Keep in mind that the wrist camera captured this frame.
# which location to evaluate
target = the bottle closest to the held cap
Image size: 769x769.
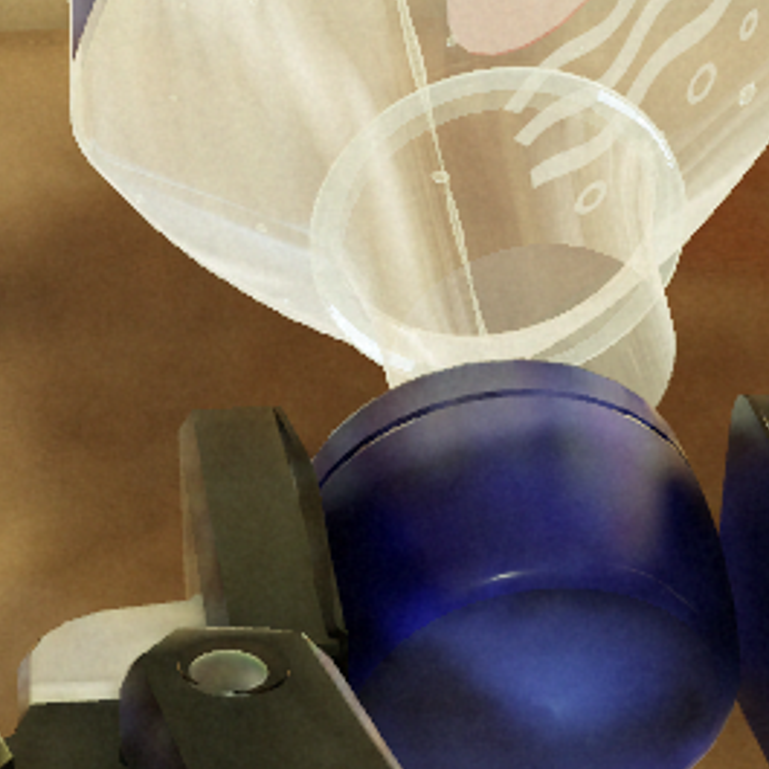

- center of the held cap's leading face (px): [487, 503]
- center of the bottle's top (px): [532, 364]
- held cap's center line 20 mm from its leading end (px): [531, 699]
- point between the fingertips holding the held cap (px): [506, 510]
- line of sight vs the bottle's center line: 38 degrees
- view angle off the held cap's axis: 44 degrees
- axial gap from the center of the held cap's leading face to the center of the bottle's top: 13.1 mm
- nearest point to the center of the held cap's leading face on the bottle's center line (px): [560, 467]
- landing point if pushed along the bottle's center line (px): [463, 399]
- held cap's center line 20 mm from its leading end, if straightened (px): [528, 686]
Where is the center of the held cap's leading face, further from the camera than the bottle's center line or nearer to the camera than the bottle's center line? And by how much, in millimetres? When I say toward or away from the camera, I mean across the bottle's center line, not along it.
further, 1.8 mm
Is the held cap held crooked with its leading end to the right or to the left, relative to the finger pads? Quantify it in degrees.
left, 1 degree
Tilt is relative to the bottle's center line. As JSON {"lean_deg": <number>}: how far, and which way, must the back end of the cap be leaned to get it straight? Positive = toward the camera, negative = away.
{"lean_deg": 4}
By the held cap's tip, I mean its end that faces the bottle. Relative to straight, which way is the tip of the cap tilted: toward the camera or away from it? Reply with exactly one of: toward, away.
toward
